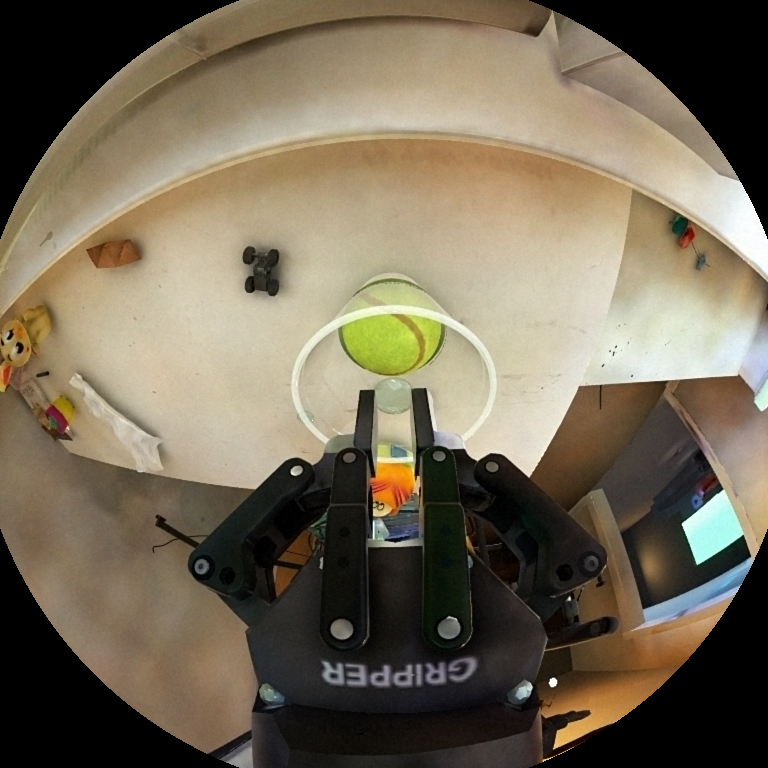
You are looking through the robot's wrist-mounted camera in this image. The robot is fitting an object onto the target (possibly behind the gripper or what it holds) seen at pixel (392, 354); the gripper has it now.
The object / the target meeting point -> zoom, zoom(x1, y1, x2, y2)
zoom(350, 330, 450, 430)
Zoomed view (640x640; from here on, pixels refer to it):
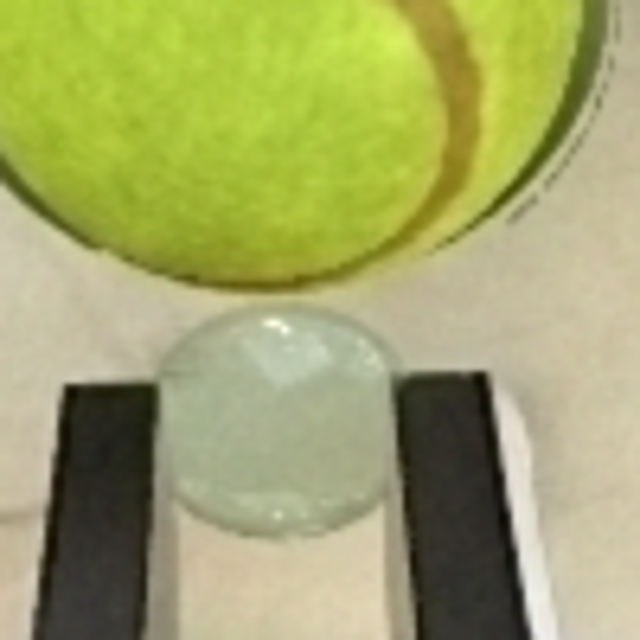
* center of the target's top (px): [274, 157]
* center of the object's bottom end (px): [280, 400]
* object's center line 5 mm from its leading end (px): [281, 441]
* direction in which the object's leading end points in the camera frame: [0.01, -0.56, 0.83]
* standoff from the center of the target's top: 30.4 mm
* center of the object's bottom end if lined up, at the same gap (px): [283, 385]
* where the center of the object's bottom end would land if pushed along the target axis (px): [271, 171]
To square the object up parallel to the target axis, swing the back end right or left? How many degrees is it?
0 degrees
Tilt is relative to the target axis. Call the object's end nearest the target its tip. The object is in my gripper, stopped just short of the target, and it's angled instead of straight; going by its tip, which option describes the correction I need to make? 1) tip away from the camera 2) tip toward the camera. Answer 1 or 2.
2
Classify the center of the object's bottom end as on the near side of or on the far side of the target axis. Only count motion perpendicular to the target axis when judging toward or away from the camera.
far side
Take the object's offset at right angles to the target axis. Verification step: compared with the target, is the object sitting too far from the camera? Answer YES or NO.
YES
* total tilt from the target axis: 6 degrees
